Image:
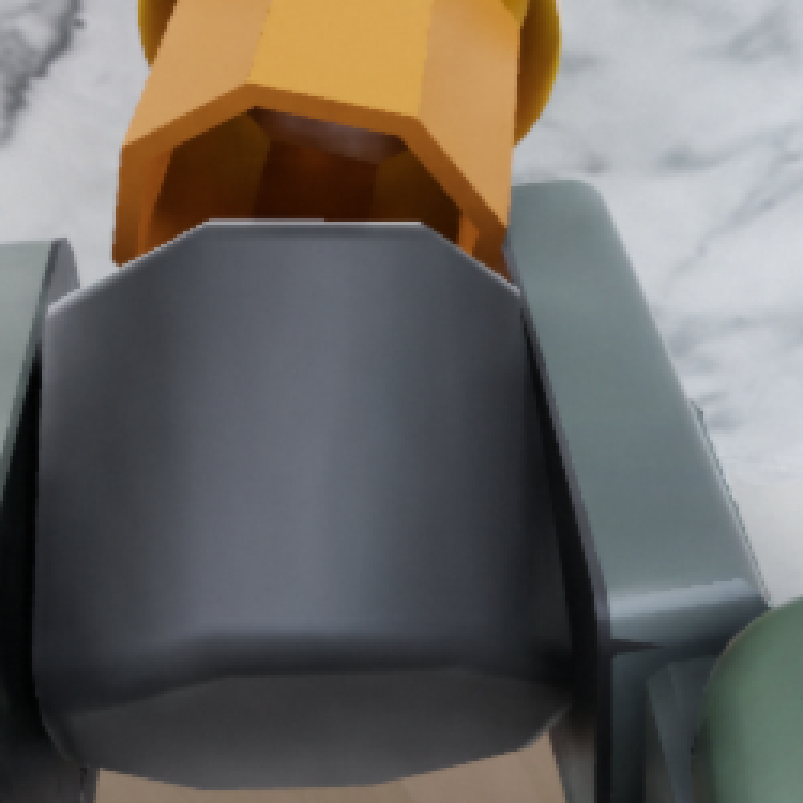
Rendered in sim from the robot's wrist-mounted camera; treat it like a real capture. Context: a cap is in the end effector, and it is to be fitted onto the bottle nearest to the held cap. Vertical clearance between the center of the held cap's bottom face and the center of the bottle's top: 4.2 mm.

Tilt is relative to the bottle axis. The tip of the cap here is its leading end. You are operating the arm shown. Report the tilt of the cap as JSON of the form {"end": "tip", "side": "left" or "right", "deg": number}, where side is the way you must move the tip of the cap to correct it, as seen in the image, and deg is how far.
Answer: {"end": "tip", "side": "right", "deg": 14.0}

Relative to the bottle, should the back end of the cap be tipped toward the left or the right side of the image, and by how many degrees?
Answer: Toward the left side, 14.0 degrees

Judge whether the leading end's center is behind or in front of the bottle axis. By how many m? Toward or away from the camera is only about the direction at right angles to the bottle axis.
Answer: Behind, 0.0029 m

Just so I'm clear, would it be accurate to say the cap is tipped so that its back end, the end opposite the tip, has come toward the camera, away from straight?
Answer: No

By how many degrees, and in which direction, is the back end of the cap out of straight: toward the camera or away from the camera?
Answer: 11.4°, away from the camera
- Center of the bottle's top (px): (301,246)
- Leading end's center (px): (289,340)
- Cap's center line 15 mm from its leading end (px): (305,610)
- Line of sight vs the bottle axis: 44.6°
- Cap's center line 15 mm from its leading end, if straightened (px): (235,575)
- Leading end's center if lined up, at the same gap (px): (289,302)
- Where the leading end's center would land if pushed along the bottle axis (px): (302,284)
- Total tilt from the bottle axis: 18.0°
